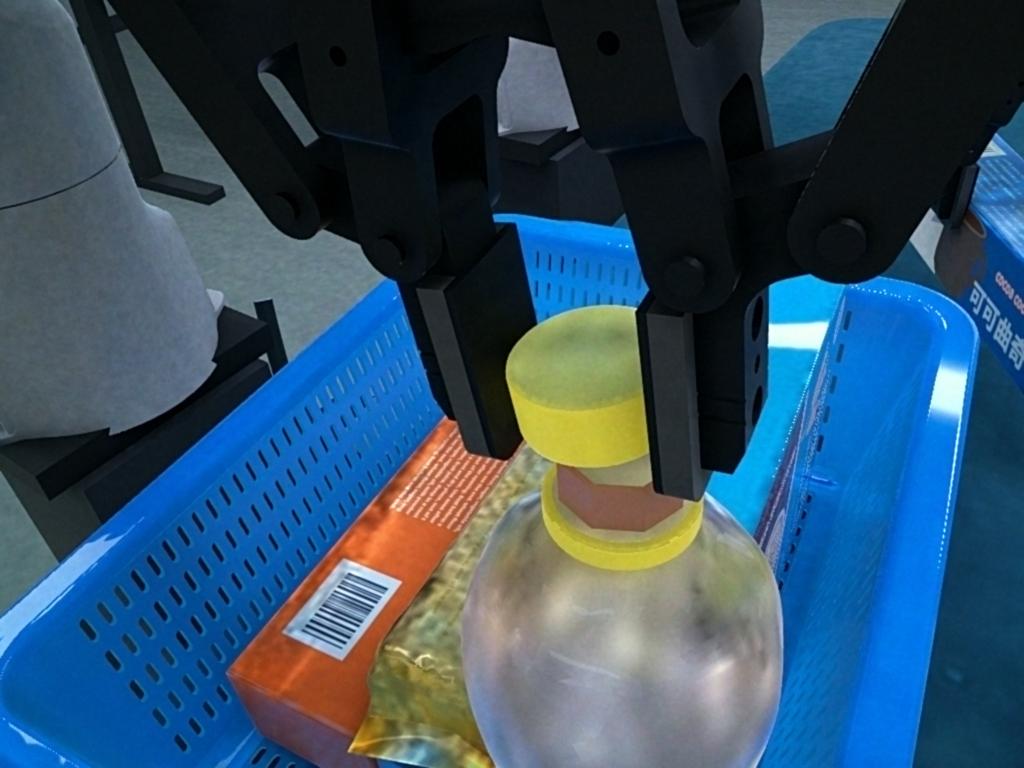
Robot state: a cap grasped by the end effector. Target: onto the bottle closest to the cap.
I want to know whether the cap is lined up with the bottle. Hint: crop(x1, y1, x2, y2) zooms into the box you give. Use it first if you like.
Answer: crop(430, 340, 700, 610)
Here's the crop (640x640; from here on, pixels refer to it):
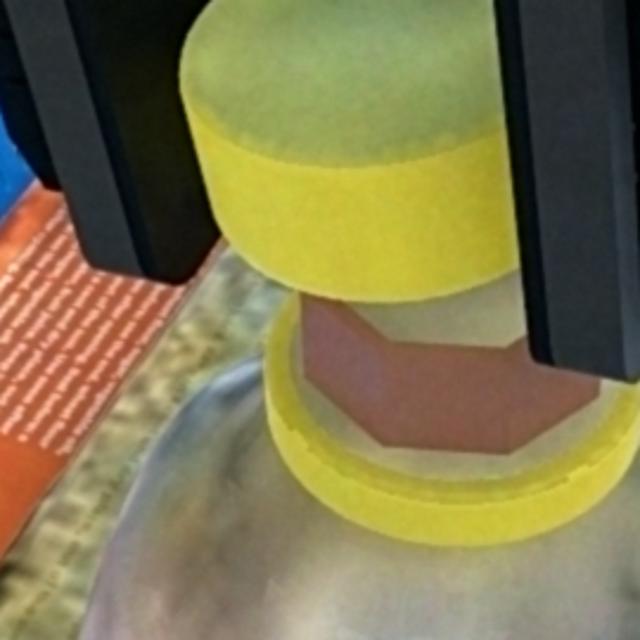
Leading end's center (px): [407, 173]
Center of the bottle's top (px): [455, 250]
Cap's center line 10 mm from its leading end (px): [387, 67]
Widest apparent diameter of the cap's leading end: 397 px
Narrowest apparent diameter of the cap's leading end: 252 px
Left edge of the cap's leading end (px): [214, 192]
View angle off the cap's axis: 50°
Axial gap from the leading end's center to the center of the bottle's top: 0.6 cm
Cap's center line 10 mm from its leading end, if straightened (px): [406, 66]
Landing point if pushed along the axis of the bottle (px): [407, 230]
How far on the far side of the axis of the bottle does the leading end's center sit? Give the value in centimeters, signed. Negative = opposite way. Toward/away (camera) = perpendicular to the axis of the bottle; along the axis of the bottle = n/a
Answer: 0.2
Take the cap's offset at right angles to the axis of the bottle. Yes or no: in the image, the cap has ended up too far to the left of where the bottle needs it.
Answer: Yes
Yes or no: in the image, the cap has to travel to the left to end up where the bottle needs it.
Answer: No
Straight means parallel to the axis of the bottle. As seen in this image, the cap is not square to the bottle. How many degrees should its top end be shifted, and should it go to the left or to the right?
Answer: 8 degrees, to the right
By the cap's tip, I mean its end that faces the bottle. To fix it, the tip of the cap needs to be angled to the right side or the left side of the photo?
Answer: It needs to be angled to the left side.
